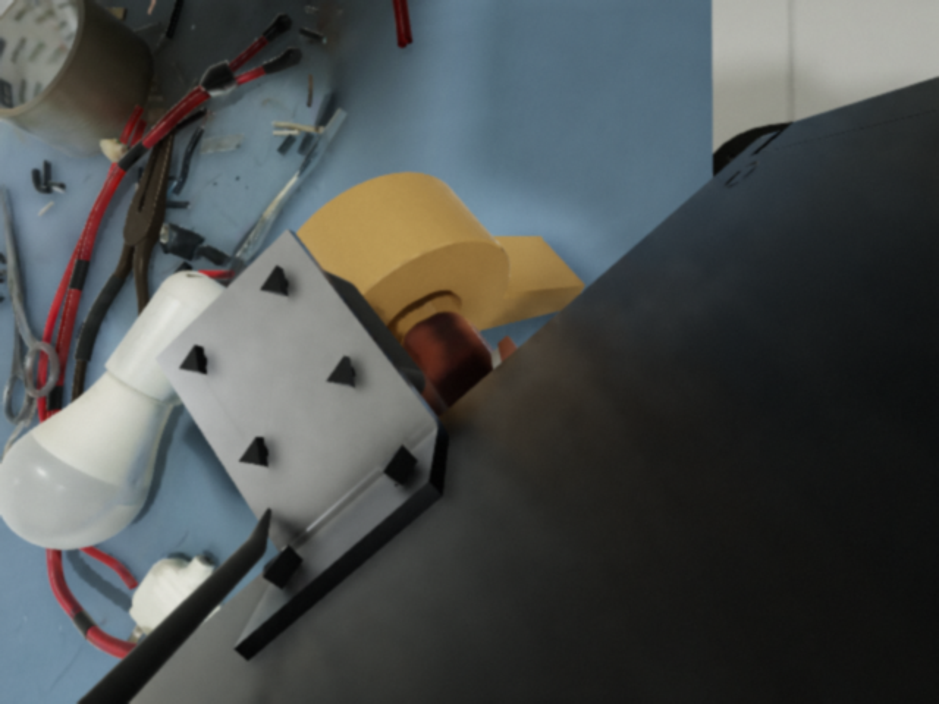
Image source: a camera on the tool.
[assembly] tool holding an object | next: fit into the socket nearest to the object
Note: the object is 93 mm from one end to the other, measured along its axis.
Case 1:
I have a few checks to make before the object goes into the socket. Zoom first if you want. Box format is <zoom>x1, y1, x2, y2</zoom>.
<zoom>340, 240, 510, 410</zoom>
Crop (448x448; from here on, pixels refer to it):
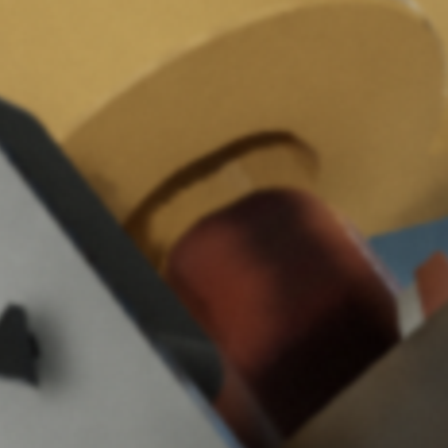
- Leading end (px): [228, 248]
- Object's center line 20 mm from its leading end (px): [319, 375]
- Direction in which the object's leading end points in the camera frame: [-0.53, -0.71, 0.46]
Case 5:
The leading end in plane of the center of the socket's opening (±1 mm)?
Yes
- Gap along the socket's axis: 0.8 mm
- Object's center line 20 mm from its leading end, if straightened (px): [324, 378]
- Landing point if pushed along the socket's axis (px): [224, 242]
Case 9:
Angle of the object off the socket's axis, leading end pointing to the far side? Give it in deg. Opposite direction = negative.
4.3
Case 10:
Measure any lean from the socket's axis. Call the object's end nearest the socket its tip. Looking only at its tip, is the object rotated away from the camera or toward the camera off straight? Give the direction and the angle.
Away from the camera, 4.3°
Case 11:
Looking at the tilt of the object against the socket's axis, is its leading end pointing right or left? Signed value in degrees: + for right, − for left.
0.7
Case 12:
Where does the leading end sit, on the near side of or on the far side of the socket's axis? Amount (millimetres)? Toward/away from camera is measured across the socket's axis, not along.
Far side, 5.4 mm
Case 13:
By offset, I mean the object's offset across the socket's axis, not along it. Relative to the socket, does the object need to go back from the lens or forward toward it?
Forward toward the lens, 5.4 mm.
